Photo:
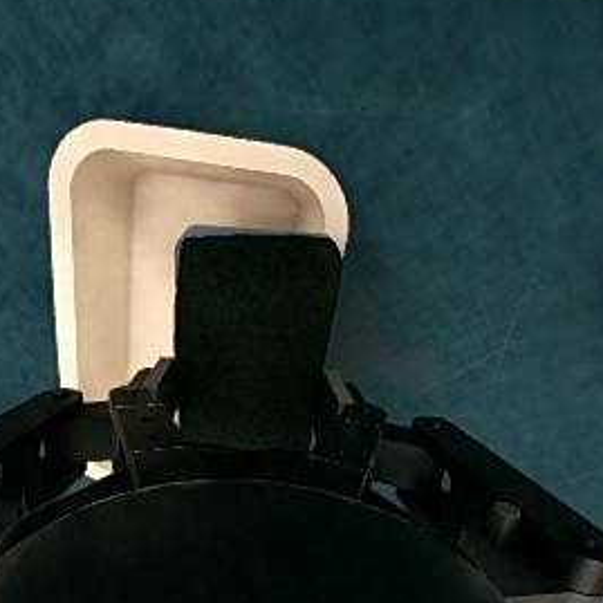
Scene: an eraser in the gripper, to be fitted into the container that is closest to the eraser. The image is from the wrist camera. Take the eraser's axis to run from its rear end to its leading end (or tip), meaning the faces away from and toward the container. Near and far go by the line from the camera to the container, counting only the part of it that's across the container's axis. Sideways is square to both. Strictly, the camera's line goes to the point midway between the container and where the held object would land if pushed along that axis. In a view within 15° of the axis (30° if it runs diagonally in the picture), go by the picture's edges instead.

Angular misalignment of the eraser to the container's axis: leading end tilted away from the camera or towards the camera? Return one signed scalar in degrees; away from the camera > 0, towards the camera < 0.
-2.3
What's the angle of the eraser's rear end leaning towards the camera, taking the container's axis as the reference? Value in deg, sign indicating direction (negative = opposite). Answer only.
-2.3
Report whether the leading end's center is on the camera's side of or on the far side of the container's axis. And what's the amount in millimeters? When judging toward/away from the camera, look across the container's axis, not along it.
17.6 mm to the camera's side
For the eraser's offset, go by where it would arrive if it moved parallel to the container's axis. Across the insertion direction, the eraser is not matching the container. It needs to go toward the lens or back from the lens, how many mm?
Back from the lens, 17.6 mm.
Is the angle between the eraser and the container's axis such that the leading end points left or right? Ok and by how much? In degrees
8.4° left
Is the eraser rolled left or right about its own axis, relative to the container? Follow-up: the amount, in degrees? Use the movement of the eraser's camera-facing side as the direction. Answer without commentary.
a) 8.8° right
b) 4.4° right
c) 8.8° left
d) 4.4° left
d
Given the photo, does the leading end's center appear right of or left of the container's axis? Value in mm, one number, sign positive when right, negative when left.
27.4
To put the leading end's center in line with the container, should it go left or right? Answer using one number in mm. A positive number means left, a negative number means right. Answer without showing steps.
27.4
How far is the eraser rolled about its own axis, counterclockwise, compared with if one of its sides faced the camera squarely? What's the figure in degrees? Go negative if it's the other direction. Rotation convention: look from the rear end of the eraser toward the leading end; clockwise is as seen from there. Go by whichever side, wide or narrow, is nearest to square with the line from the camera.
-1.6
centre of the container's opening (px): (180, 353)
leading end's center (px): (248, 361)
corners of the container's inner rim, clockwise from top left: (67, 136), (335, 183), (259, 505), (80, 464)
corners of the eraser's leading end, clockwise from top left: (182, 221), (337, 233), (294, 461), (184, 452)
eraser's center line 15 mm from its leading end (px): (247, 381)
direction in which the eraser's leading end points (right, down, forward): [0.05, -0.57, 0.82]
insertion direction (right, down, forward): [0.17, -0.48, 0.86]
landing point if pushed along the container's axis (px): (251, 350)
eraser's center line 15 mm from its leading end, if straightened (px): (242, 377)
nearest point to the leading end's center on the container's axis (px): (173, 364)
